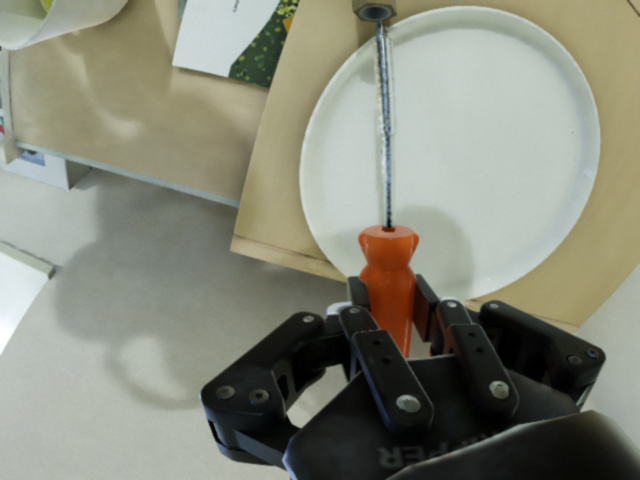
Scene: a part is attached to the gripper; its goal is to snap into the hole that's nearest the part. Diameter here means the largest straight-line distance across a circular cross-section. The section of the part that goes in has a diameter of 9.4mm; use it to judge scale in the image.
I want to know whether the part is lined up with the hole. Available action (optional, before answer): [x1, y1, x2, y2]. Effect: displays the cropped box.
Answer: [310, 0, 420, 110]
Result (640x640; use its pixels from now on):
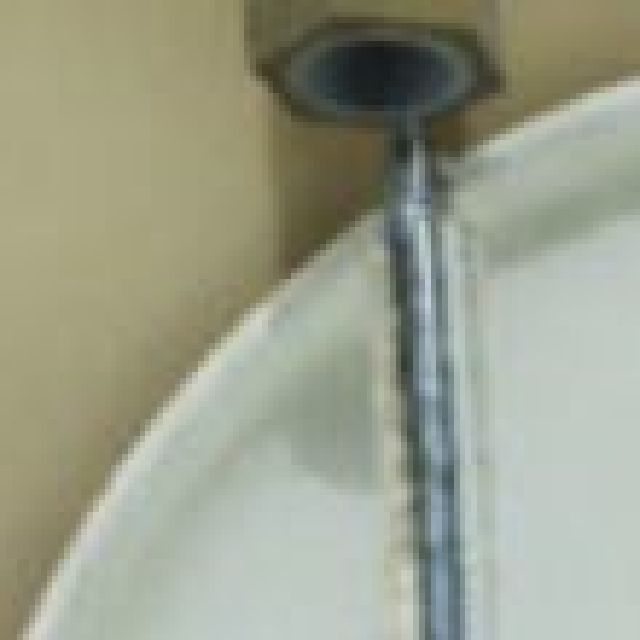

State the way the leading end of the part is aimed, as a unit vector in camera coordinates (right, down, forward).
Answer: [-0.05, -0.95, -0.30]

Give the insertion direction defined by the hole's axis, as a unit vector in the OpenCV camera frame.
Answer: [-0.02, -0.98, -0.20]

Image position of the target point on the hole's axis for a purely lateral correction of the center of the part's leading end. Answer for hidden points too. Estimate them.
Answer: (384, 131)

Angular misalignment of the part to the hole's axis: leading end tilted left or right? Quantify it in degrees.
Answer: 0 degrees

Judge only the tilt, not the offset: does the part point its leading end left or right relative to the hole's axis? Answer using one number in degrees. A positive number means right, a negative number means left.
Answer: 0

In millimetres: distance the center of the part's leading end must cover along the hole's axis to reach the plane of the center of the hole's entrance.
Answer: 5.6 mm

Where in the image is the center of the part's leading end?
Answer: (409, 114)

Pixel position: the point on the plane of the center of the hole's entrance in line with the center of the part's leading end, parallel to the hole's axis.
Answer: (404, 59)

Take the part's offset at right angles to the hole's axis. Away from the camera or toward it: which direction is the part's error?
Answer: Toward the camera.
